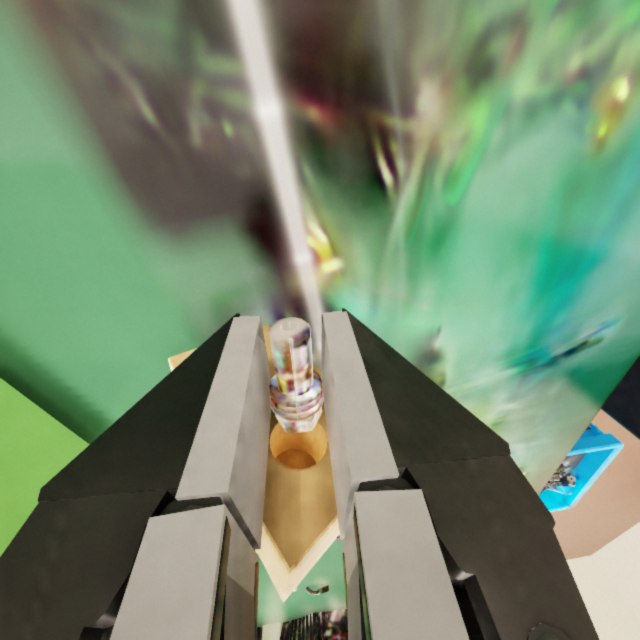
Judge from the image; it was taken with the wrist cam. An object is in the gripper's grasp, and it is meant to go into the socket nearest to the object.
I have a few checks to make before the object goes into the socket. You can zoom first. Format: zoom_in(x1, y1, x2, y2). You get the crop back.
zoom_in(220, 290, 460, 530)
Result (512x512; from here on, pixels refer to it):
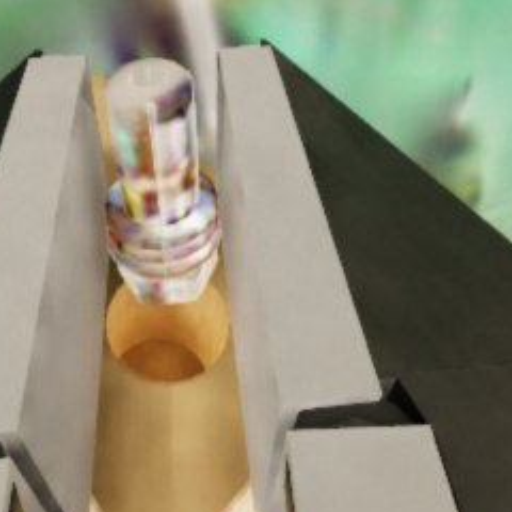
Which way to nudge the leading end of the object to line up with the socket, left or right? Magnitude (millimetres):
Right, 0.8 mm
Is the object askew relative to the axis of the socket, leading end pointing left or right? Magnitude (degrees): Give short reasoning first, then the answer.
Leading end at [169, 268]
30 mm back along its center line: [148, 84]
If it were straight, that would be at [192, 90]
The difference has a component of 44.6 px left
At about 9.28 px/mm, that's 44.6 / 9.28 = 4.8 mm
Its rear end leans asin(4.8 / 30) = 9° that way, so its leading end points right
So: Right, 9°
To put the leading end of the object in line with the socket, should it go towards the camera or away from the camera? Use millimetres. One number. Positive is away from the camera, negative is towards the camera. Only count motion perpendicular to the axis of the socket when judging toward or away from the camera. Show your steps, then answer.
Leading end at [169, 268], socket at [168, 319]
Gap along the axis ≈ 3.5 mm
Pushed straight in, it lands at [167, 284]
Its miss has a component of 34.4 px away from the camera
Scale that way ≈ 6.71 px/mm
Offset = 34.4 / 6.71 = 5.1 mm
So: -5.1
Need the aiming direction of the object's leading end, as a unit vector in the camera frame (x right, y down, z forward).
[0.03, 0.86, 0.50]
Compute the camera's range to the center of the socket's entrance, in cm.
7.7 cm
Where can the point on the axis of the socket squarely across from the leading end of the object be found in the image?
[170, 303]
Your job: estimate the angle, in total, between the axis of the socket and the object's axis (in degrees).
9°
